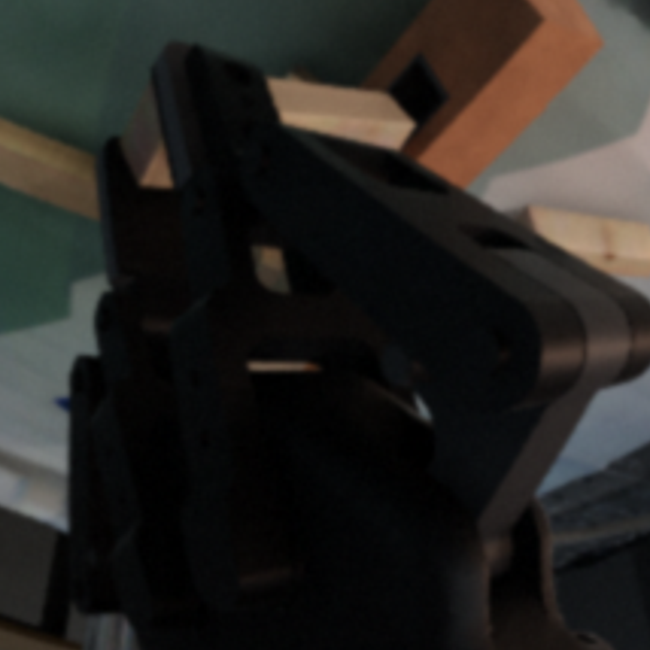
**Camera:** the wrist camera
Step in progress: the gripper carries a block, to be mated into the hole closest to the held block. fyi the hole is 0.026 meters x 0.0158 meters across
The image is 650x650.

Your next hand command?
Tilt the block's back end 3° toward the top of the picture and 4° further from the camera, pivoting on its leading end. Roll it 9° clockwise, as seen from its back end. Move the block 9.9 mm toward the top of the picture and 2.8 mm nearer to the camera. Then slide it straight in.

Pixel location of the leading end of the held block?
[379, 141]

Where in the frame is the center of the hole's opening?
[402, 110]

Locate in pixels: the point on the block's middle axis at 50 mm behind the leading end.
[239, 132]

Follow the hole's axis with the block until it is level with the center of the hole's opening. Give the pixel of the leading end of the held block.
[389, 143]

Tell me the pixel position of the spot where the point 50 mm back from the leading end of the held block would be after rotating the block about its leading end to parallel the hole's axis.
[233, 120]

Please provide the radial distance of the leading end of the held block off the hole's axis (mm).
10.3 mm
